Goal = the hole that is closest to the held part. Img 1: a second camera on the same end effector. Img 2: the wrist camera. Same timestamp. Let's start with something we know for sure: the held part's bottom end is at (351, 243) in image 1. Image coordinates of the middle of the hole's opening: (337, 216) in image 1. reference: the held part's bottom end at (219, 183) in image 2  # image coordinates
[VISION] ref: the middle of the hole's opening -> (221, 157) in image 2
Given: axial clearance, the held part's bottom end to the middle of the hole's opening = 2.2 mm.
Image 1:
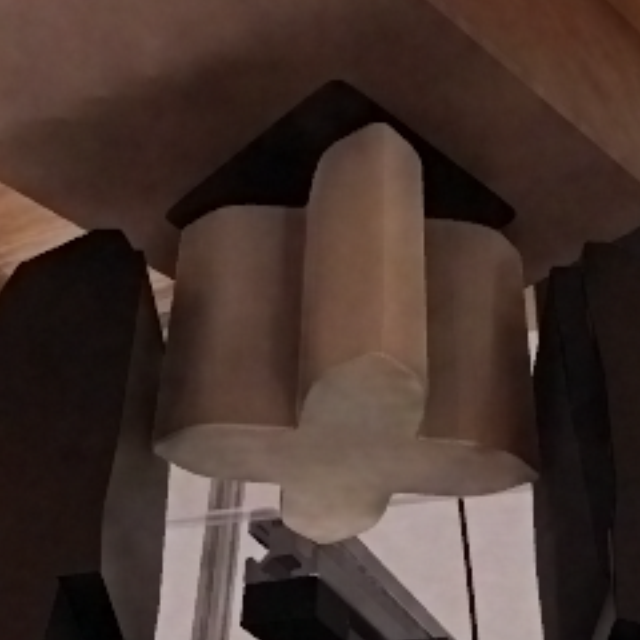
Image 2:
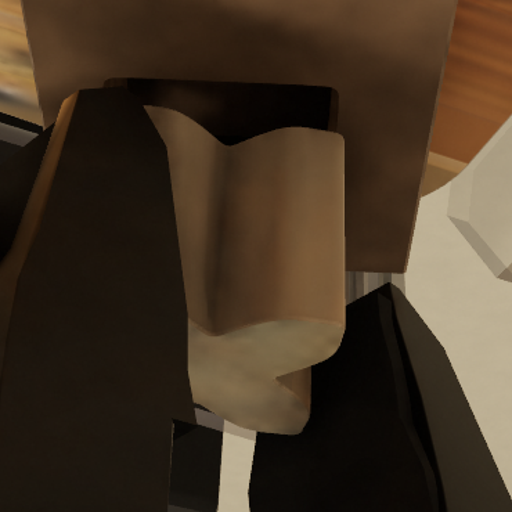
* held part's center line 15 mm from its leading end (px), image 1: (348, 371)
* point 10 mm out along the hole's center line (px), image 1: (333, 295)
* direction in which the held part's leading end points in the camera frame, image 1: [0.05, -0.81, 0.58]
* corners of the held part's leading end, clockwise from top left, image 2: (118, 99), (347, 131), (305, 255), (104, 229)
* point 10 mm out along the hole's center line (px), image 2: (215, 225)
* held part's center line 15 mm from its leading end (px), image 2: (209, 292)
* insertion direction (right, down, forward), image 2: [0.04, -0.73, 0.69]
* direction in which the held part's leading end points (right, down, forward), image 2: [0.04, -0.74, 0.67]
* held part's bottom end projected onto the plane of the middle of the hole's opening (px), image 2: (220, 169)
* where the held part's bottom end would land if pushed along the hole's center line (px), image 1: (352, 227)
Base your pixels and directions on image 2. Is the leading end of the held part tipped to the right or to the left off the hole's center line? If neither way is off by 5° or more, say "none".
none
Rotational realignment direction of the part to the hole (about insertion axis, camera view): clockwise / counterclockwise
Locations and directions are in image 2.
counterclockwise
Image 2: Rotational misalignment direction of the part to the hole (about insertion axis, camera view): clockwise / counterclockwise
clockwise
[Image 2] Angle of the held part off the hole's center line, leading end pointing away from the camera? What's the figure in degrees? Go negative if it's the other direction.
-1
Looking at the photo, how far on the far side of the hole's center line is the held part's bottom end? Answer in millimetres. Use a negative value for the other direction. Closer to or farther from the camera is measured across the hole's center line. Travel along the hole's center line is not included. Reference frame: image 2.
+2.1
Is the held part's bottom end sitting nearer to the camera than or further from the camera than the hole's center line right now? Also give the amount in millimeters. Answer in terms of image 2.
further, 2.1 mm
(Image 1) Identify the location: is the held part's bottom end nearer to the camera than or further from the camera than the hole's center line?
further
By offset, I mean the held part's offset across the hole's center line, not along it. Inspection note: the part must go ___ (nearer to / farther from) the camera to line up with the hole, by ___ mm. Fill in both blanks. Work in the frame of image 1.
Nearer to, 1.5 mm
